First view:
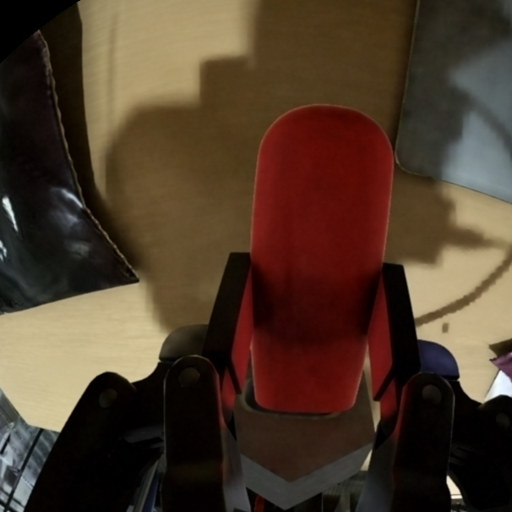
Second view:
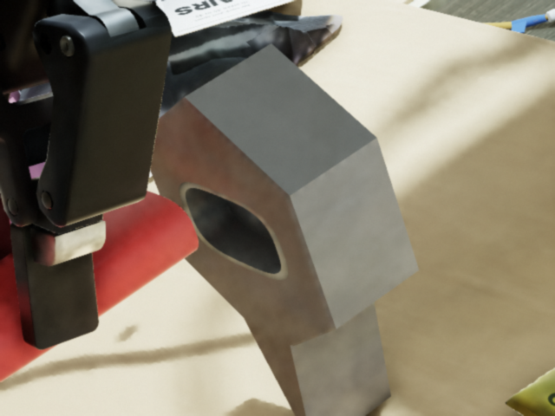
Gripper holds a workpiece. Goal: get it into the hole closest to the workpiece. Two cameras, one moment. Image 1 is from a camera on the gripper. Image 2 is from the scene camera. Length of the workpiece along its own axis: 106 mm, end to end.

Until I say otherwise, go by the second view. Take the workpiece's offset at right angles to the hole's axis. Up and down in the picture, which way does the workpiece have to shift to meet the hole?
Down
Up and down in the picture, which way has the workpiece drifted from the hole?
Up
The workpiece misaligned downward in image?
No
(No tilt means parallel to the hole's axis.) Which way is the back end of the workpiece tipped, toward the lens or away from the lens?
Toward the lens
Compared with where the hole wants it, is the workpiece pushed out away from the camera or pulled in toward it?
Pulled in
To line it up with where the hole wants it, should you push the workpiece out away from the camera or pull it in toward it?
Push out
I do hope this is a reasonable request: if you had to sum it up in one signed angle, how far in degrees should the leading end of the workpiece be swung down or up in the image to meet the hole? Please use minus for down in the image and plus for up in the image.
-2°
